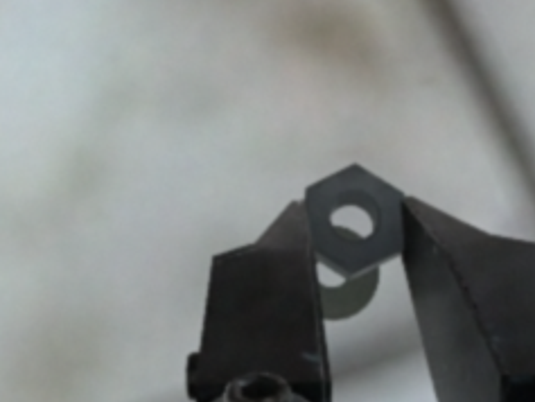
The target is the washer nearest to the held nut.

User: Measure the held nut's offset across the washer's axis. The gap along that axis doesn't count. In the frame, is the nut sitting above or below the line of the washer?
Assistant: Above
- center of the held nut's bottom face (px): [350, 227]
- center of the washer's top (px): [331, 270]
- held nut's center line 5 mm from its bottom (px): [352, 220]
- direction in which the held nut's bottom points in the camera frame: [0.06, 0.30, 0.95]
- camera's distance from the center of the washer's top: 14.0 cm
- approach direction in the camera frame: [0.06, 0.36, 0.93]
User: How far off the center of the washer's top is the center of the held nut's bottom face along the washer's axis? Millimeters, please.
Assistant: Hard to tell from nearly end-on: probably 0 to 11 mm. A side view would settle it.
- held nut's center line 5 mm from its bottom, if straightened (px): [352, 218]
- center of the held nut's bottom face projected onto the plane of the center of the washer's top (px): [346, 240]
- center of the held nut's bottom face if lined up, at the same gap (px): [334, 259]
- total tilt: 3.7°
